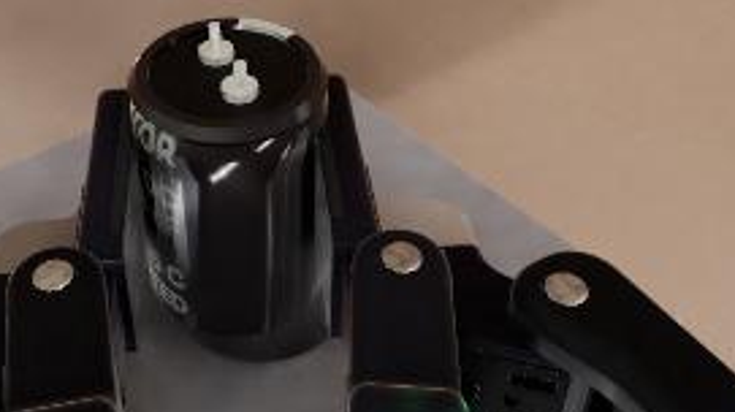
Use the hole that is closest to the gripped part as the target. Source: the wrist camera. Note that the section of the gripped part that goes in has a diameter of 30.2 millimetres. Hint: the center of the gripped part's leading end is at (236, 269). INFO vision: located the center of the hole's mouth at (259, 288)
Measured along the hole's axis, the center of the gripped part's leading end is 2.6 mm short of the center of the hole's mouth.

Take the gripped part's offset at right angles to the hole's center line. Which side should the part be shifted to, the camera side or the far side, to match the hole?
The camera side, 2.1 mm.
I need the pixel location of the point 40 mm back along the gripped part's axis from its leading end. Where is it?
(229, 89)
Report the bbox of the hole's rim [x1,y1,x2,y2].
[171, 225, 348, 362]
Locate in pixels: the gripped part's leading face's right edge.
(322, 267)
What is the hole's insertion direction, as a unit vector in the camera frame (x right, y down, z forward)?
[0.02, 0.83, 0.56]
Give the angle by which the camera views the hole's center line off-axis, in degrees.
42 degrees
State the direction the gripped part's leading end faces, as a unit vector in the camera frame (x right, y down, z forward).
[0.02, 0.82, 0.58]
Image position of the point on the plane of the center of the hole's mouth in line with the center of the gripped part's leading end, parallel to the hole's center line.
(237, 279)
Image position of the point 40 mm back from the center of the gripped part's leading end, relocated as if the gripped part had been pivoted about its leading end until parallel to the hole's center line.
(231, 86)
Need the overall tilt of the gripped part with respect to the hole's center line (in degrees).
1 degree
